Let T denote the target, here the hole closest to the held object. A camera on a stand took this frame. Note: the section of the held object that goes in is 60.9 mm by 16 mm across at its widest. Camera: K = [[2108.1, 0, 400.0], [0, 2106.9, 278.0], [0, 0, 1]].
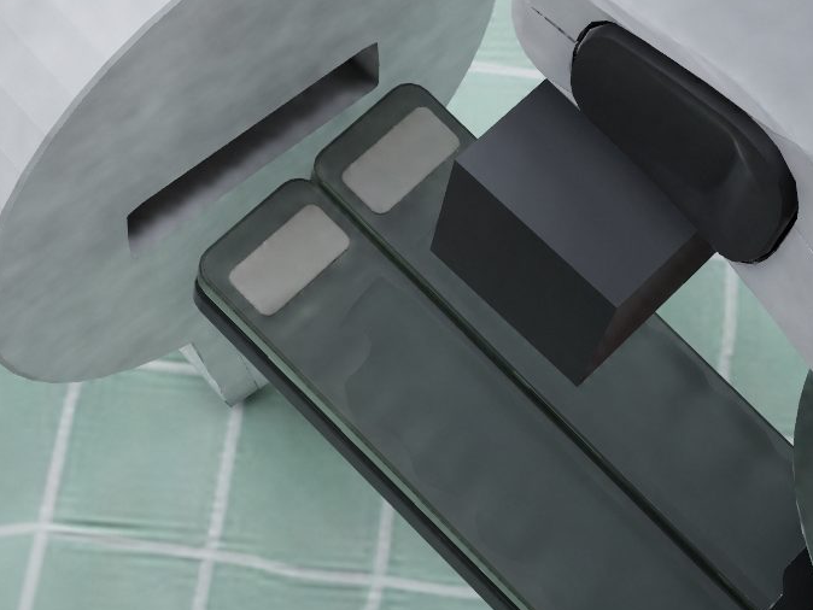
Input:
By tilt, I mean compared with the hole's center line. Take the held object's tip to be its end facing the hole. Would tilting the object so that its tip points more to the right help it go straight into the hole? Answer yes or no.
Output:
yes

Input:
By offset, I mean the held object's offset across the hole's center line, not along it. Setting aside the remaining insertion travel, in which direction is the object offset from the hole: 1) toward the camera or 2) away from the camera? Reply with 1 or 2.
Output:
2

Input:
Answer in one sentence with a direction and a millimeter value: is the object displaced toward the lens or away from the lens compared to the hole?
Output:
It is displaced 0.9 mm away from the lens.

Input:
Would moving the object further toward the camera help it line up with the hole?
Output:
Yes

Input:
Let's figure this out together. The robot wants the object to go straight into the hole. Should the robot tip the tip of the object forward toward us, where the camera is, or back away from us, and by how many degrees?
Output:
Back away from us, 12.0 degrees.

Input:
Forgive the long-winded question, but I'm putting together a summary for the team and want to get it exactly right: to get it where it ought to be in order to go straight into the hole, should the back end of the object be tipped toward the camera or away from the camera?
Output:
Toward

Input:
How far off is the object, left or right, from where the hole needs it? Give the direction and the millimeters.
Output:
1.4 mm right

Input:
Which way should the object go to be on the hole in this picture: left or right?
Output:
left
